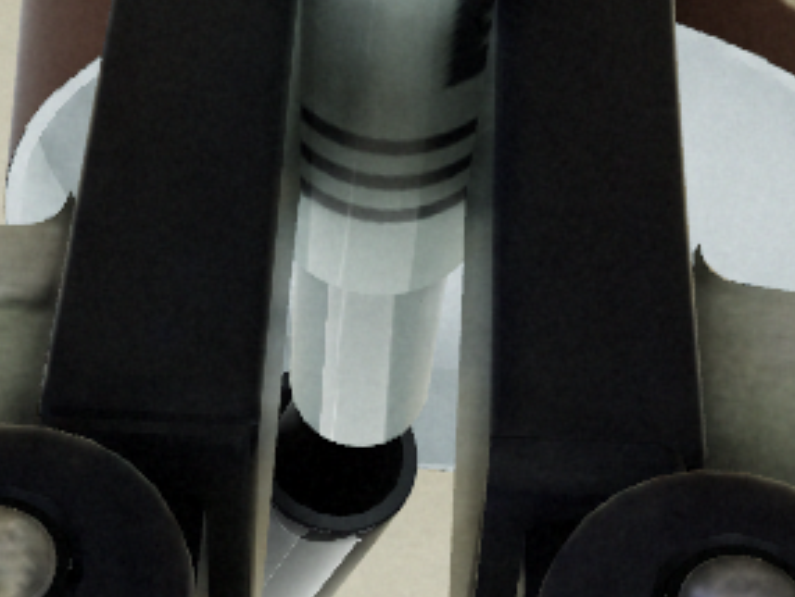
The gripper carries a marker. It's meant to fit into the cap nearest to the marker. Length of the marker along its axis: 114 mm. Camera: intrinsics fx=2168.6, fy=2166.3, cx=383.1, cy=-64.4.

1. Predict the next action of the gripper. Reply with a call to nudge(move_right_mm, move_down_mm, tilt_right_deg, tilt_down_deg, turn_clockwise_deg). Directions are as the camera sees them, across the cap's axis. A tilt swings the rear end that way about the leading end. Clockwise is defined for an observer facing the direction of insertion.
nudge(2.0, -1.4, 15, -4, 0)
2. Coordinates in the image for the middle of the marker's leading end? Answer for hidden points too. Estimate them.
(359, 380)
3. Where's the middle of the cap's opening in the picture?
(332, 445)
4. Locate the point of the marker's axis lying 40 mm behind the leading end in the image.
(390, 66)
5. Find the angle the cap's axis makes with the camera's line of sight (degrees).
30 deg
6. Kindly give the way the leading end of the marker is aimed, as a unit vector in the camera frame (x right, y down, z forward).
[-0.05, 0.56, 0.83]
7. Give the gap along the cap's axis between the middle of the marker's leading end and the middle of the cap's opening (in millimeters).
13 mm
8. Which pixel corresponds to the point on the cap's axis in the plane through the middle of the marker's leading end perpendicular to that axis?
(388, 364)
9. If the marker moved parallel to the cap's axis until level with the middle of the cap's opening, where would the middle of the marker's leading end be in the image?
(305, 460)
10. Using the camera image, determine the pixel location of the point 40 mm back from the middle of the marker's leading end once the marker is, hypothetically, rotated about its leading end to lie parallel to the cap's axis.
(592, 37)
